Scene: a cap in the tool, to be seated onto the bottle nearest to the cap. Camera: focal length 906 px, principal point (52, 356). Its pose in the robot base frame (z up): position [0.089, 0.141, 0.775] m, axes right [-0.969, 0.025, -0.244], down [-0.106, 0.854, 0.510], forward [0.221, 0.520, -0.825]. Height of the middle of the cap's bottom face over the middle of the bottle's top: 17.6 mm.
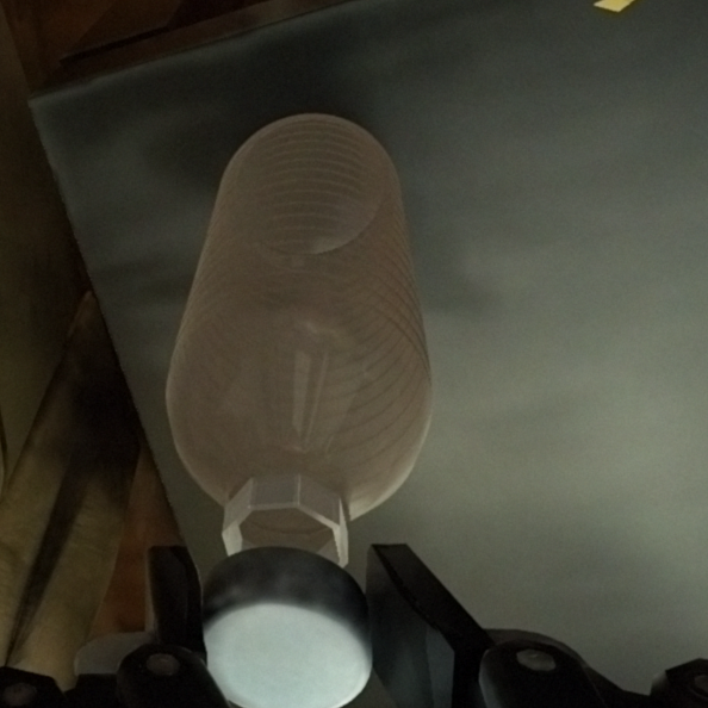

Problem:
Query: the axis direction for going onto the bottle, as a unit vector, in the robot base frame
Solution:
[0.00, 0.00, -1.00]
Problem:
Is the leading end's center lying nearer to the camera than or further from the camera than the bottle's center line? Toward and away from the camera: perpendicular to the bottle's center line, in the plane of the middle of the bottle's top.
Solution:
nearer
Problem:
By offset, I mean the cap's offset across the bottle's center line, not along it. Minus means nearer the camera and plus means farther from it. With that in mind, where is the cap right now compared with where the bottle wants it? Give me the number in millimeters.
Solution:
-2 mm
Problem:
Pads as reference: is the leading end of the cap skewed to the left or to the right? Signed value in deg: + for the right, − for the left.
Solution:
12
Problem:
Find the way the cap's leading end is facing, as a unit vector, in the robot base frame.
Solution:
[0.01, 0.00, -1.00]
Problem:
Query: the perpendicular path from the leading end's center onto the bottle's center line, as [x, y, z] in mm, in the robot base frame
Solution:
[-0.2, 1.9, 0.0]
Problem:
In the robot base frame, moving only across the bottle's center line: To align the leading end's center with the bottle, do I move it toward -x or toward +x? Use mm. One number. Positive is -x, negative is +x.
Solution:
0
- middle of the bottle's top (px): (284, 548)
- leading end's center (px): (281, 607)
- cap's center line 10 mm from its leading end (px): (279, 649)
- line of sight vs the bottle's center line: 42 degrees
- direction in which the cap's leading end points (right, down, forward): [0.23, -0.51, 0.83]
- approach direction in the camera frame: [0.24, -0.51, 0.82]
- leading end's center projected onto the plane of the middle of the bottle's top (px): (284, 541)
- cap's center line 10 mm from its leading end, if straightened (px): (278, 649)
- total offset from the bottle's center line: 2 mm
